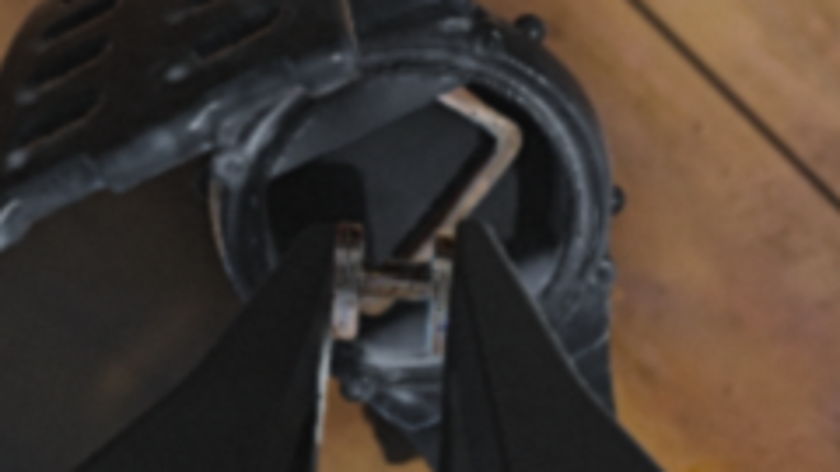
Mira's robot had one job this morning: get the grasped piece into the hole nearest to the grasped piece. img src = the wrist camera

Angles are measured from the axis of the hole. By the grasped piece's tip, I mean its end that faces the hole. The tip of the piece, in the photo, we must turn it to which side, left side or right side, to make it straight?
left
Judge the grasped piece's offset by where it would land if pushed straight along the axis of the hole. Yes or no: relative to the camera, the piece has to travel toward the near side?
Yes
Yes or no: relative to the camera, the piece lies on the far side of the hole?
Yes
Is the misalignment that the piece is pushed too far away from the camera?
Yes
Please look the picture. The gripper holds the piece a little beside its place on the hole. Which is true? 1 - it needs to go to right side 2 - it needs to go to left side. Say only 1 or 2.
1
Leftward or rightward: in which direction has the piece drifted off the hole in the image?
Leftward
